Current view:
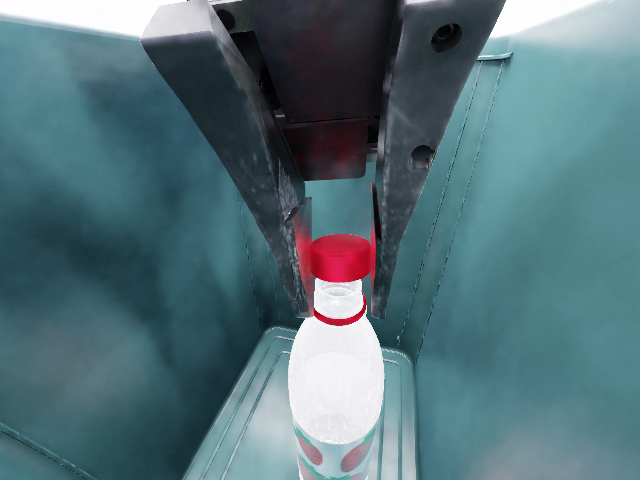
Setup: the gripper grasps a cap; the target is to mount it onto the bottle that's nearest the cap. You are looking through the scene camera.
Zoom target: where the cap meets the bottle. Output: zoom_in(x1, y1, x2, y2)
zoom_in(280, 220, 390, 330)
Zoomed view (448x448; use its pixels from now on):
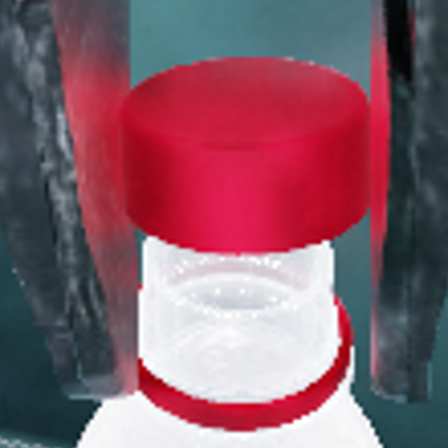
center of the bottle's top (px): x=237, y=252
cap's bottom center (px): x=246, y=193
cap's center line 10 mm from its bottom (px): x=243, y=121
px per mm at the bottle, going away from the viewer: 5.0
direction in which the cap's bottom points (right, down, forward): [0.06, 0.93, 0.37]
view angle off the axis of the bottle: 51 degrees
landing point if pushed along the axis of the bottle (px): x=244, y=240
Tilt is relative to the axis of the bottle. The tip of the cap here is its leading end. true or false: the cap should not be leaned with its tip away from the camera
false
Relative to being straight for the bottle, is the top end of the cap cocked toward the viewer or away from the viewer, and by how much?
Away from the viewer, 9°
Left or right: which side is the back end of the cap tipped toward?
Left
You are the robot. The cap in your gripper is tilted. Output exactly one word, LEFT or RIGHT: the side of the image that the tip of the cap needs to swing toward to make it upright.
LEFT
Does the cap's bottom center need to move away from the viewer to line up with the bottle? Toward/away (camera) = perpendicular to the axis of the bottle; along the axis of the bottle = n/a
no
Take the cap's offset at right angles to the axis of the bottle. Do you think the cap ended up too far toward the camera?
No
